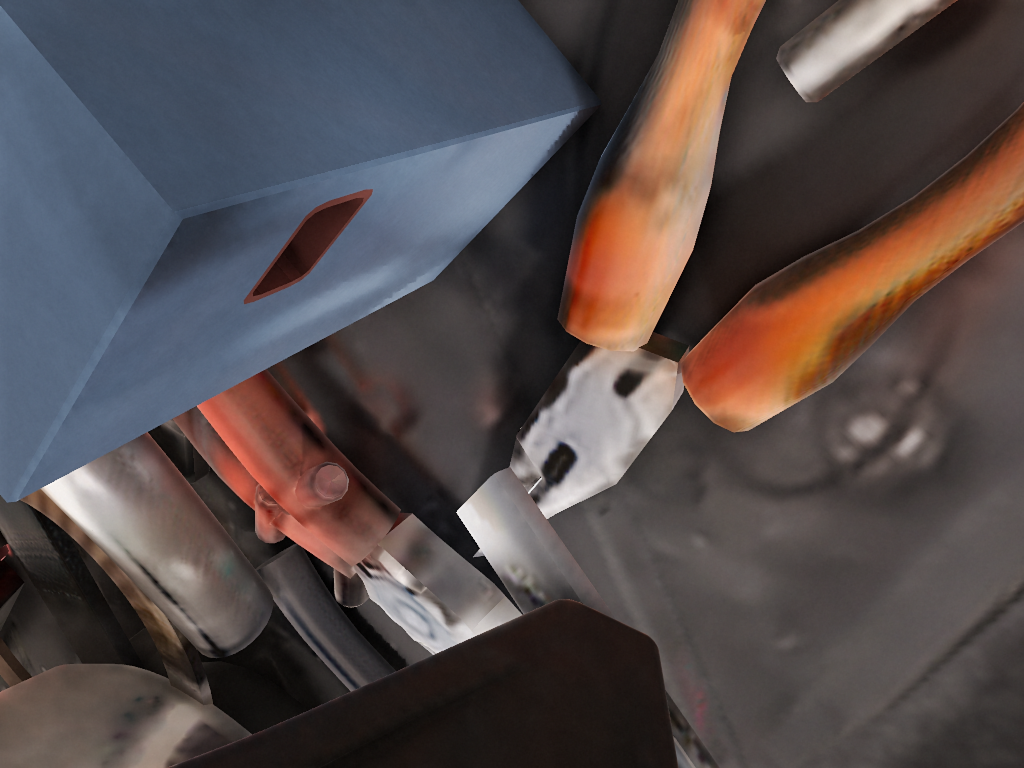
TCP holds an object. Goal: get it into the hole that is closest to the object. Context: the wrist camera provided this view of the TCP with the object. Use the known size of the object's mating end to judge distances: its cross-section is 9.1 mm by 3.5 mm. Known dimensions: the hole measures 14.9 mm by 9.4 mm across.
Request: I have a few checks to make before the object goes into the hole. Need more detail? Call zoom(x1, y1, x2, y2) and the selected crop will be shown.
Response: zoom(190, 130, 750, 690)
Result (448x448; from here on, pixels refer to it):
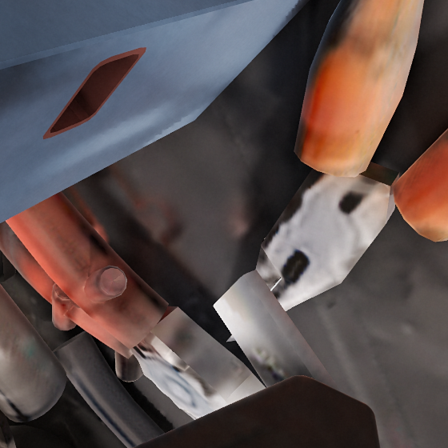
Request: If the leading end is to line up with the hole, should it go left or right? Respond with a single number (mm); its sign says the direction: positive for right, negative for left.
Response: 2.5
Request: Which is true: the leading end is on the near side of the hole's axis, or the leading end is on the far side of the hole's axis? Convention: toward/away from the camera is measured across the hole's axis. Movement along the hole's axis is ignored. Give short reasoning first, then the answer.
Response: Leading end at (234, 288), hole at (94, 94)
Gap along the axis ≈ 33.1 mm
Pushed straight in, it lands at (90, 116)
Its miss has a component of 15.5 px to the far side
Scale that way ≈ 1.94 px/mm
Offset = 15.5 / 1.94 = 8.0 mm
Answer: Far side
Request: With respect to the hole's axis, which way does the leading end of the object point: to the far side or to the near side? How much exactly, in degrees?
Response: Far side, 17°
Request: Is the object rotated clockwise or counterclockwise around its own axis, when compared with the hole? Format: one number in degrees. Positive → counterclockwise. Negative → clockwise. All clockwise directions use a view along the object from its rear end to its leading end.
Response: 1
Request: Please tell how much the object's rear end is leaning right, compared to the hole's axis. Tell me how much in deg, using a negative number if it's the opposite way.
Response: -5
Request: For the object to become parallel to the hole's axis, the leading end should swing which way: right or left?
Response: Left
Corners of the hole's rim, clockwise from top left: (97, 65), (143, 51), (91, 117), (46, 136)
